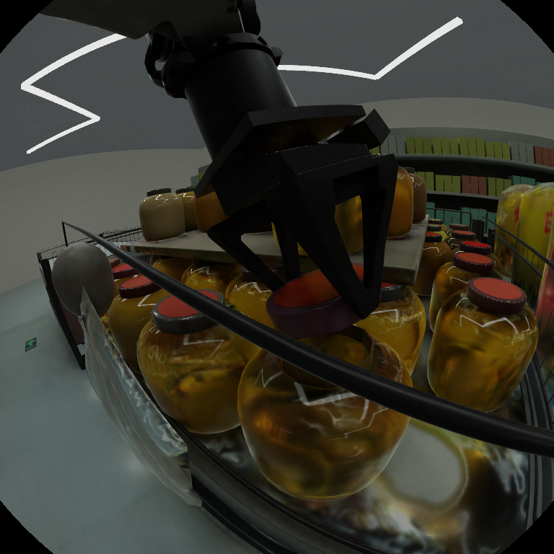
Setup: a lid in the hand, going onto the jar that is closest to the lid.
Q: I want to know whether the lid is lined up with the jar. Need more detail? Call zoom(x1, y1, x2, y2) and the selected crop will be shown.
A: zoom(230, 230, 400, 400)
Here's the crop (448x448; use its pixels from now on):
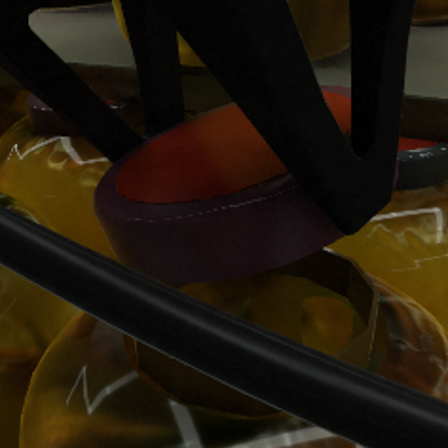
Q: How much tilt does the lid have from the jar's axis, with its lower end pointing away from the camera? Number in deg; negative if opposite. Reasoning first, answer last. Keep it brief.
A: Lower end at (252, 196)
10 mm back along its center line: (240, 159)
If it were straight, that would be at (251, 158)
The difference has a component of 0.4 px further from the camera
At about 1.61 px/mm, that's 0.4 / 1.61 = 0.2 mm
Its back end leans asin(0.2 / 10) = 1° that way, so its lower end points nearer to the camera
=> -1
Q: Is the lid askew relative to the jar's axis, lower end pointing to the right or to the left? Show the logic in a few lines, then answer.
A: Lower end at (252, 196)
10 mm back along its center line: (240, 159)
If it were straight, that would be at (251, 158)
The difference has a component of 11.5 px to the left
At about 4.23 px/mm, that's 11.5 / 4.23 = 2.7 mm
Its back end leans asin(2.7 / 10) = 16° that way, so its lower end points to the right
=> right
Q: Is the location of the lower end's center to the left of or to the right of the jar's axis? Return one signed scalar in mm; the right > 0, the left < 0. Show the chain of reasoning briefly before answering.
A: Lower end at (252, 196), jar at (253, 294)
Gap along the axis ≈ 22.7 mm
Pushed straight on, it lands at (252, 276)
Its miss has a component of 1.7 px to the left
Scale that way ≈ 3.97 px/mm
Offset = 1.7 / 3.97 = 0.4 mm
=> -0.4
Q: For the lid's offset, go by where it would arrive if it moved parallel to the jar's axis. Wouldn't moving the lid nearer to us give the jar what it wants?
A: Yes
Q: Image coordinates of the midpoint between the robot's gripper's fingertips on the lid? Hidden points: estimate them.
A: (251, 198)
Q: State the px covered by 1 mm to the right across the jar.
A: 4.1
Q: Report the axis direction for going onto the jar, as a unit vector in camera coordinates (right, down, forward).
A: [0.09, 0.94, 0.32]
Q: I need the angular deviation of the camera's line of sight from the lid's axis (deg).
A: 67°
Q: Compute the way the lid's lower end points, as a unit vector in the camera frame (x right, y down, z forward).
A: [0.34, 0.91, 0.23]
